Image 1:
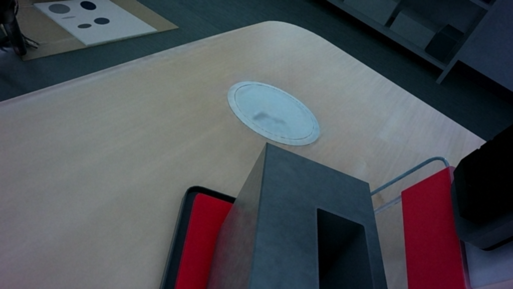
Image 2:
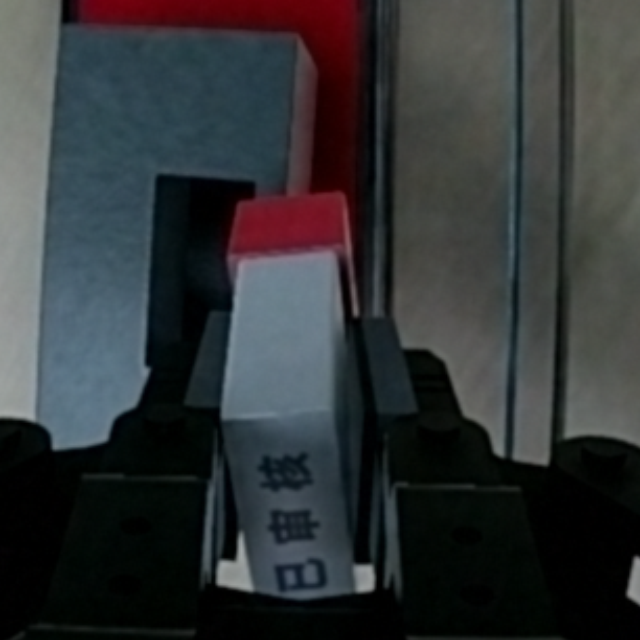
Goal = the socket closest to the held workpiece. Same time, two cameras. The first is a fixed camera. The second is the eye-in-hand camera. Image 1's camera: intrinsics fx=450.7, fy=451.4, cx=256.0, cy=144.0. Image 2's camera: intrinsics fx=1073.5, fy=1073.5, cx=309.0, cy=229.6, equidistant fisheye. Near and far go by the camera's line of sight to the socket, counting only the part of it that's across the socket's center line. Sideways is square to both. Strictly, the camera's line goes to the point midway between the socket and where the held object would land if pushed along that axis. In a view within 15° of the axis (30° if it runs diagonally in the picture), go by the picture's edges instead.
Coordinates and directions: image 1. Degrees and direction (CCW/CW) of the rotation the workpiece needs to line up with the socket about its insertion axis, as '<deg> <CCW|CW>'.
9 CW

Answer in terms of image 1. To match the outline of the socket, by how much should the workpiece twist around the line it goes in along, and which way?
Clockwise, 9°.

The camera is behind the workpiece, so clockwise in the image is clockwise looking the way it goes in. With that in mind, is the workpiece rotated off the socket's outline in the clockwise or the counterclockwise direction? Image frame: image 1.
It's rotated off in the counterclockwise direction.

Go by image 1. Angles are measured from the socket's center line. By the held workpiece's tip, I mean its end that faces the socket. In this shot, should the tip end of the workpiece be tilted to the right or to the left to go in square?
It should be tilted to the right.

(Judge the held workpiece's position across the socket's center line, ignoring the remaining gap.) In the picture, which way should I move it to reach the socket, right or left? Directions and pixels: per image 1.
left

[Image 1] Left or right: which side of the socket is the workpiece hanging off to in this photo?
right

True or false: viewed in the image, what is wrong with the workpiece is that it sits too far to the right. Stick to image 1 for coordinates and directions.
True

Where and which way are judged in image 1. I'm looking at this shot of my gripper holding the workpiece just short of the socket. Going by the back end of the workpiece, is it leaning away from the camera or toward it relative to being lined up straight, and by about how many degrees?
Toward the camera, 16°

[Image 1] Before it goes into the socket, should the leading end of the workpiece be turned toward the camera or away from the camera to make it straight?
toward
